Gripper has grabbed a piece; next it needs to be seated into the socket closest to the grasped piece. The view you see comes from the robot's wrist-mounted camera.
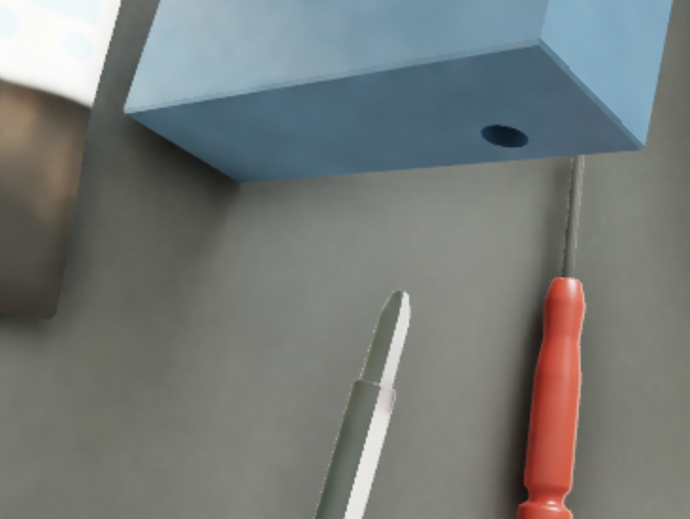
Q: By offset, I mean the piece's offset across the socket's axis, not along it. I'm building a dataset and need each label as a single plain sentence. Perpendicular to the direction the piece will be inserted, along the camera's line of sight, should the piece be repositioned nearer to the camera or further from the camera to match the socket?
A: It should be repositioned nearer to the camera.
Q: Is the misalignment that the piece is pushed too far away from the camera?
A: Yes
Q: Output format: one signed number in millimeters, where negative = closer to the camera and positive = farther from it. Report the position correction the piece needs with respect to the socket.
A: -1.6
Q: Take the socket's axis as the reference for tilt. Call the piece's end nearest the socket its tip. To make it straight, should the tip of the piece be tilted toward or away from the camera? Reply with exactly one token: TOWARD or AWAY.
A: AWAY
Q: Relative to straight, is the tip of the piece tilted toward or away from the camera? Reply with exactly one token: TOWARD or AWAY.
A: TOWARD
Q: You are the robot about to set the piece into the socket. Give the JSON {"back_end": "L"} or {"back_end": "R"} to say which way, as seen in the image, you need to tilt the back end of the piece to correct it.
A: {"back_end": "R"}
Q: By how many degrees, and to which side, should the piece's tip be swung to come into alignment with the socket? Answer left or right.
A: 2.0 degrees, left
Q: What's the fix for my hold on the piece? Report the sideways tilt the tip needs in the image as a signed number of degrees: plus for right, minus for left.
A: -2.0°
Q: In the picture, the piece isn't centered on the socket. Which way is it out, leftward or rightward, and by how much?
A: Leftward, 8.4 mm
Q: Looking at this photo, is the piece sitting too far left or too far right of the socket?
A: It's sitting too far left.
